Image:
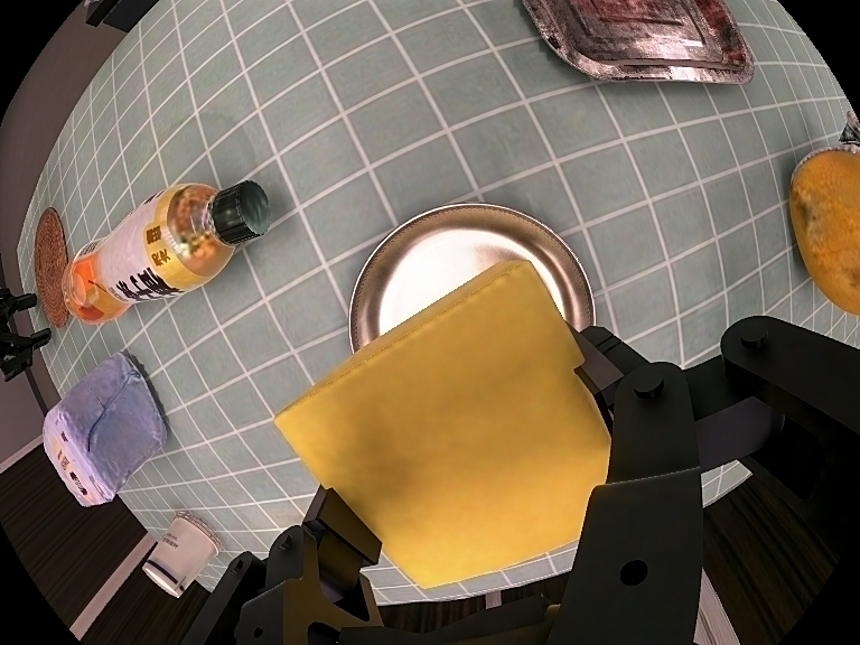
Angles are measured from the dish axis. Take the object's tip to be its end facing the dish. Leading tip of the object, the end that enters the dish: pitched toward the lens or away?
Away
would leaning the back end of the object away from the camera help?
yes
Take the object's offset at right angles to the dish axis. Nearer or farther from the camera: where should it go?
nearer
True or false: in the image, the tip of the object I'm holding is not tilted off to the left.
True
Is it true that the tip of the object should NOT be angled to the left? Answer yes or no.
no
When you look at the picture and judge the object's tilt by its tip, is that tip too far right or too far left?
The tip is too far right.
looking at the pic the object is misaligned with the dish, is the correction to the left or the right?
to the right
